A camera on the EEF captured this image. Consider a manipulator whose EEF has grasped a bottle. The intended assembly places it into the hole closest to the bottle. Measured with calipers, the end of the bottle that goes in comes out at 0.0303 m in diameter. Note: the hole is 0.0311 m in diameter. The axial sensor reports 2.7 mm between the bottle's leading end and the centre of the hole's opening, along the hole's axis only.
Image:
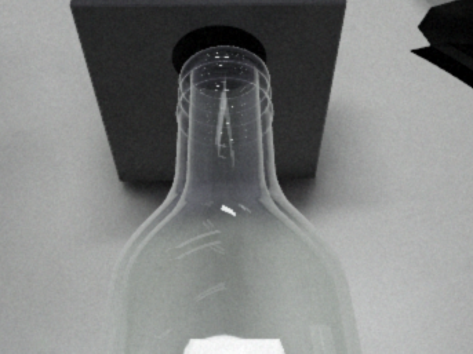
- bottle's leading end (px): (224, 75)
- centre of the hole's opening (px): (219, 59)
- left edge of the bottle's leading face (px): (180, 75)
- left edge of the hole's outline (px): (171, 59)
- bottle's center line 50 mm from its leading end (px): (225, 207)
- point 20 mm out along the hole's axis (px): (219, 107)
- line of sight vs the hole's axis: 47 degrees
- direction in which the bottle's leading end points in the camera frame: [-0.03, -0.75, 0.66]
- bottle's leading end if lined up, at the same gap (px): (219, 65)
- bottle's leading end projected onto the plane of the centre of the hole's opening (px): (224, 69)
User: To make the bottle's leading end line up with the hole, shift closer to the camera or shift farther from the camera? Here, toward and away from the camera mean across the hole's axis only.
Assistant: closer
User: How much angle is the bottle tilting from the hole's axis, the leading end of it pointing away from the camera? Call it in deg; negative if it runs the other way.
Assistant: 1
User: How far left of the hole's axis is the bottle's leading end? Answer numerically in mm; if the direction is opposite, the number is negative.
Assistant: -1.7
